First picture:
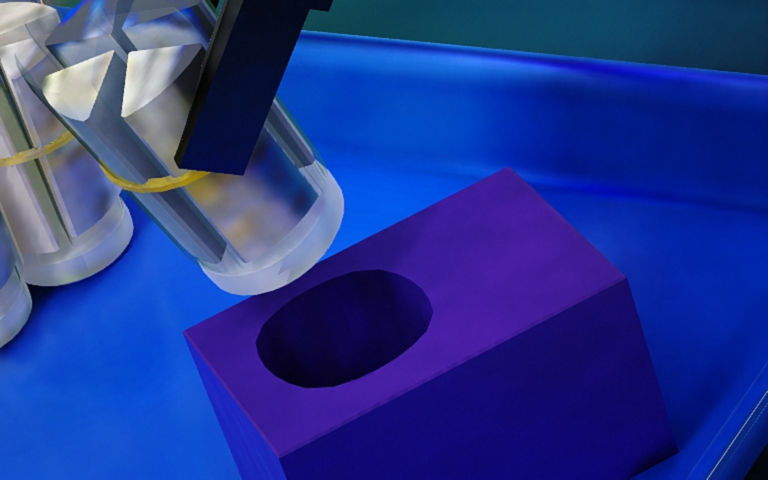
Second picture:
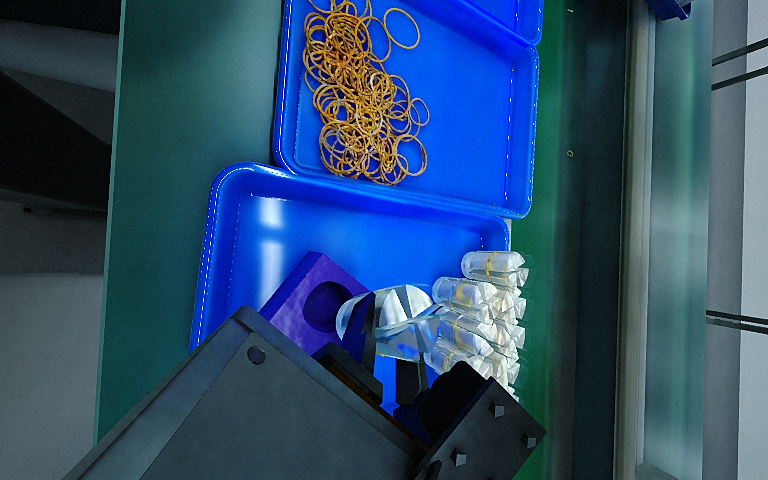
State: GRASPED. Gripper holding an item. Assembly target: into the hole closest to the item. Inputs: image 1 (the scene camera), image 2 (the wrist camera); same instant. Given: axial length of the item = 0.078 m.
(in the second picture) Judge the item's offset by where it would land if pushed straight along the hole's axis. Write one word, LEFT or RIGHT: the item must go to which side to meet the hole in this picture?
LEFT

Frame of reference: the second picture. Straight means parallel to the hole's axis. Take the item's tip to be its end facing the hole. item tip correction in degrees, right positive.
6

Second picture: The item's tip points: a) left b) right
a

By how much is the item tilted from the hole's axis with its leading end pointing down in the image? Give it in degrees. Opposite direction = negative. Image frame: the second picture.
15

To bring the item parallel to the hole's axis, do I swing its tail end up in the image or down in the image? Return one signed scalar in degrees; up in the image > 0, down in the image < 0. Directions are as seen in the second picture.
-15

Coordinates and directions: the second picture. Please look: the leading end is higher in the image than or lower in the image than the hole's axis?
lower

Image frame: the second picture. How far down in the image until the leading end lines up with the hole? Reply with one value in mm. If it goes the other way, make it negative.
-9.3

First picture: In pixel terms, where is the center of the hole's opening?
[343, 327]

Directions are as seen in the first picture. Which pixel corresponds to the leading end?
[277, 234]

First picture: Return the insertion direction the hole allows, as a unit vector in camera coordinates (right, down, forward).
[0.28, 0.79, 0.55]

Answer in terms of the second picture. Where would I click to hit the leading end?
[356, 322]

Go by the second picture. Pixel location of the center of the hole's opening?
[329, 307]

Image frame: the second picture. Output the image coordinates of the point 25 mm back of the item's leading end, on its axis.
[373, 321]

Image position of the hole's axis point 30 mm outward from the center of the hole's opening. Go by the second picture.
[341, 316]

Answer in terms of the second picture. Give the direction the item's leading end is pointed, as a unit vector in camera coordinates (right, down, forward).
[-0.54, 0.25, 0.80]

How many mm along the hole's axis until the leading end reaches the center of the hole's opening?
18.7 mm

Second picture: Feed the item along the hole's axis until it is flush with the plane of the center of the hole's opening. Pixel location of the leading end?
[348, 315]

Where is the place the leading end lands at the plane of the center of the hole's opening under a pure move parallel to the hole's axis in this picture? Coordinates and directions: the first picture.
[300, 297]

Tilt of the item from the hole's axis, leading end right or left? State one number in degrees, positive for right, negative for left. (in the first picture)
14

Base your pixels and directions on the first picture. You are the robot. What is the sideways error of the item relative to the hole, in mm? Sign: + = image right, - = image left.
-6.9 mm

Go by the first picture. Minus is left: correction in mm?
6.9 mm

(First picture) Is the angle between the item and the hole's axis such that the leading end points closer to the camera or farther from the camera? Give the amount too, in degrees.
8° farther

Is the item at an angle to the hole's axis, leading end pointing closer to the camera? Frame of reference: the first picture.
no
